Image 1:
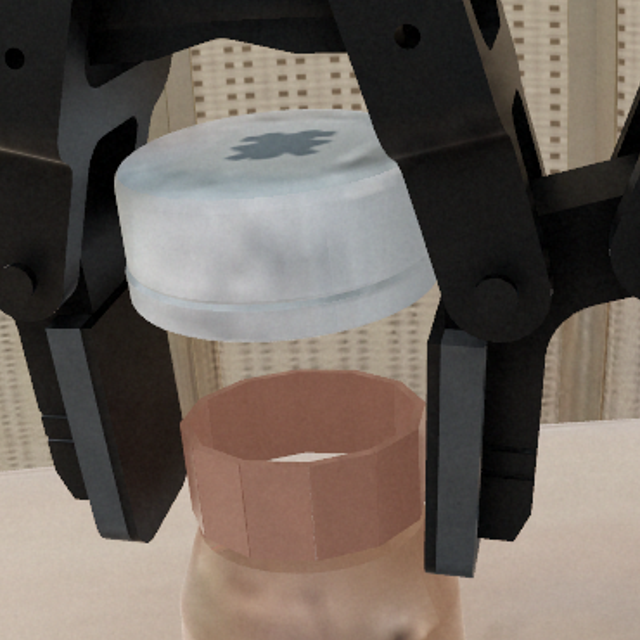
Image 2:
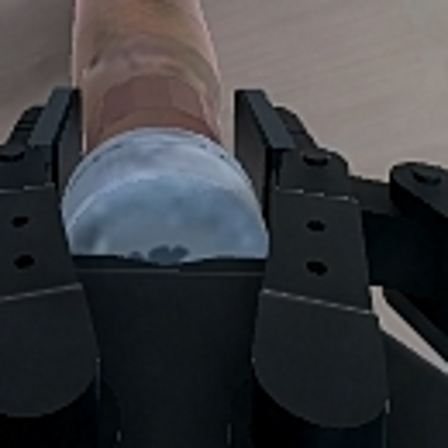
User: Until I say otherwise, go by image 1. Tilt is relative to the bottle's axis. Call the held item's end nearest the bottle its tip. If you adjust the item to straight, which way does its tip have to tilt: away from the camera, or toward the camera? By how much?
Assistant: Toward the camera, 8 degrees

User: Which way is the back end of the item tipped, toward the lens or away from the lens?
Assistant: Toward the lens

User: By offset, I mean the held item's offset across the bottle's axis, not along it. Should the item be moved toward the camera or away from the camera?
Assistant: away from the camera

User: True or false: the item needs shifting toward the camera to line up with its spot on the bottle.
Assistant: False

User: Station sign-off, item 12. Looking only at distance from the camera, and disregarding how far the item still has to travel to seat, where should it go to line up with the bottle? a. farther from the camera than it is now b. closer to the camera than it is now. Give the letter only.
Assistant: a

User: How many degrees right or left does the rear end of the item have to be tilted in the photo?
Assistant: 2° right.

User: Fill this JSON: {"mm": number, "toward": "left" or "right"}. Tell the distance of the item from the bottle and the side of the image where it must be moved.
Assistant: {"mm": 1.0, "toward": "right"}

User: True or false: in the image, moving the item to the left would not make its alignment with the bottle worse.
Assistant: False

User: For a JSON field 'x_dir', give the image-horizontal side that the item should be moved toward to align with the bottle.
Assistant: right
